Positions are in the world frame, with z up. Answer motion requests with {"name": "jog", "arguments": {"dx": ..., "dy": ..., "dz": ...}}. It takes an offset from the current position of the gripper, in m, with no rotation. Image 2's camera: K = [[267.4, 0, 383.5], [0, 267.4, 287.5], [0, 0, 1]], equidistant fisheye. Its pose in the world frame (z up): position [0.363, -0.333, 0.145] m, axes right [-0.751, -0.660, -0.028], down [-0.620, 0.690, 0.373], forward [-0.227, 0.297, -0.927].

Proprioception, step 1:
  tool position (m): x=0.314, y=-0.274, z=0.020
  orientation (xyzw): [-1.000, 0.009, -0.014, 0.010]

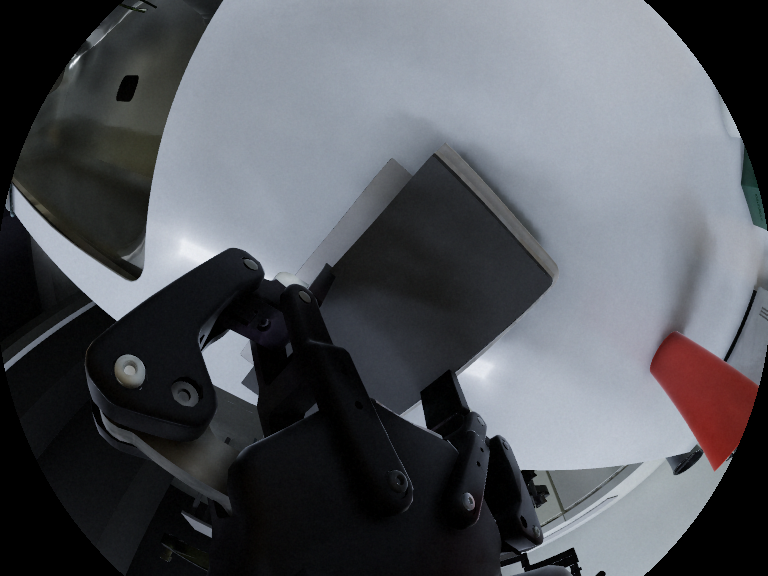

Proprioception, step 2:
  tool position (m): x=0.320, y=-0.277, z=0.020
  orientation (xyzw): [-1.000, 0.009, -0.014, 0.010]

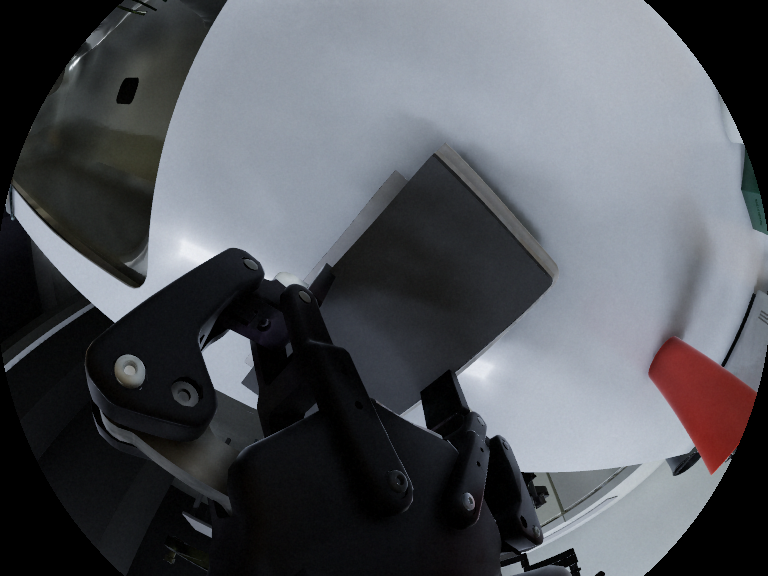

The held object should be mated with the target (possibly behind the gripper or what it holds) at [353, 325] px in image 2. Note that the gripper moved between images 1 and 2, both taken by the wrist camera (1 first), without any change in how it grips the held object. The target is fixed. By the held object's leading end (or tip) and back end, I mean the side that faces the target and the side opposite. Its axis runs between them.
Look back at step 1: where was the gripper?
x=0.314, y=-0.274, z=0.020
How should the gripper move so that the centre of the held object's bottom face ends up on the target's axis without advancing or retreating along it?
{"name": "jog", "arguments": {"dx": 0.015, "dy": 0.023, "dz": 0.000}}
